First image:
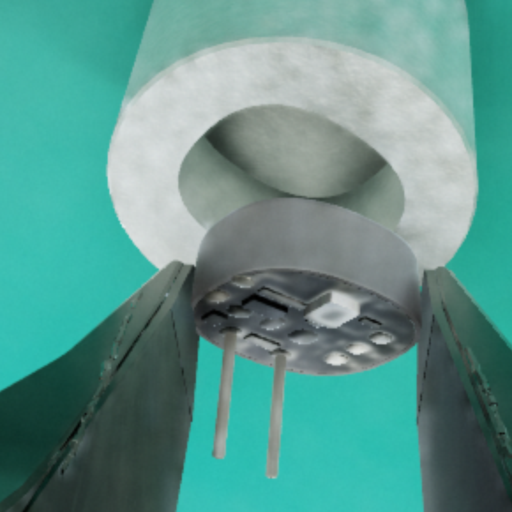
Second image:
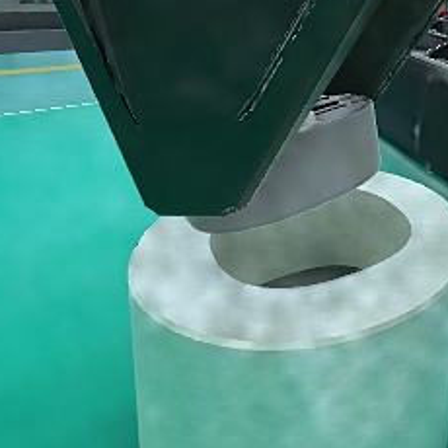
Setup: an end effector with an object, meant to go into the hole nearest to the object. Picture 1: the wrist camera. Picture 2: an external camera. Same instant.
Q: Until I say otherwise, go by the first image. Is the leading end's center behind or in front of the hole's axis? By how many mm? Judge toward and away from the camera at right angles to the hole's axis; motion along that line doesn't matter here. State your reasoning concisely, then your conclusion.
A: The first image: leading end at (309, 251), hole at (291, 194)
The second image: leading end at (289, 189), hole at (316, 229)
Let g be the gap along the axis, d the offset away from the first image's camera, and s the offset to the right in the first image
s ≈ 3.0 mm
In the first image it looks 6.8 mm out along the axis: 0.66 g + 0.75 d - 0.01 s = 6.8
In the second image it looks -3.8 mm across the axis (right is positive): -0.84 d - 0.54 s = -3.8
Solving: g = 7.4 mm, d = 2.6 mm
Answer: behind, 2.6 mm
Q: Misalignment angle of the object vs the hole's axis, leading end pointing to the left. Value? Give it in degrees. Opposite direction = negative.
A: 2
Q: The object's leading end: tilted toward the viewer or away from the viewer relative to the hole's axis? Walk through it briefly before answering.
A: Leading end at (309, 251)
20 mm back along its center line: (299, 401)
If it were straight, that would be at (297, 375)
The difference has a component of 31.7 px away from the viewer
At about 5.81 px/mm, that's 31.7 / 5.81 = 5.5 mm
Its rear end leans asin(5.5 / 20) = 16° that way, so its leading end points toward the viewer
Answer: toward
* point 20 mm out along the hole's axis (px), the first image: (277, 308)
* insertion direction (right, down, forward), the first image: [0.05, -0.63, 0.78]
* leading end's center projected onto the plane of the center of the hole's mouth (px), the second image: (289, 235)
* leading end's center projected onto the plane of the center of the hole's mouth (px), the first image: (313, 211)
